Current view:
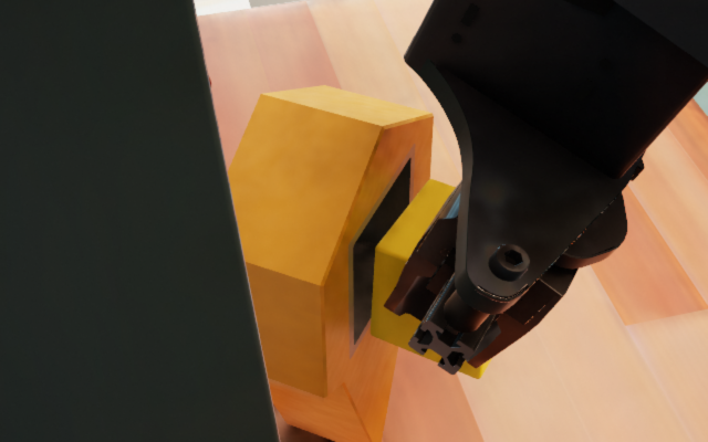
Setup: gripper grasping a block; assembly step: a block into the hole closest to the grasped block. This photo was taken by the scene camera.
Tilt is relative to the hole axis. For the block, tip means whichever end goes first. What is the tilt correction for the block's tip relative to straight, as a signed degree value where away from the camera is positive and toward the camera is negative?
-2°
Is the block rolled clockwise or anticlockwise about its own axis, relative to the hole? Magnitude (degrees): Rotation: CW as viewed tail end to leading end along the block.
Clockwise, 3°
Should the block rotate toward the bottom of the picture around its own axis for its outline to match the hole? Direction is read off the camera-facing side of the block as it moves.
Yes
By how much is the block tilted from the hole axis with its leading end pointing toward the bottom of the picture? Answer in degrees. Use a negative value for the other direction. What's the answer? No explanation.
-4
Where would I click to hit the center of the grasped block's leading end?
(399, 256)
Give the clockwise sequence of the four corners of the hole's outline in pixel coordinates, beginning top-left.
(411, 156), (407, 255), (353, 346), (353, 246)
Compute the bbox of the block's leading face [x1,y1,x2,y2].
[368, 176, 429, 335]
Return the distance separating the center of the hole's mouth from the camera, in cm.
25.5 cm
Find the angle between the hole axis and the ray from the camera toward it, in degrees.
74°
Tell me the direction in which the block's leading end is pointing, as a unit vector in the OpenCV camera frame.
[-0.88, -0.33, 0.34]
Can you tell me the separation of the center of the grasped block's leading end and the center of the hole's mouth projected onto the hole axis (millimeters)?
4 mm
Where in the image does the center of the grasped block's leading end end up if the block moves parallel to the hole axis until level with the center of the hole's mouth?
(385, 251)
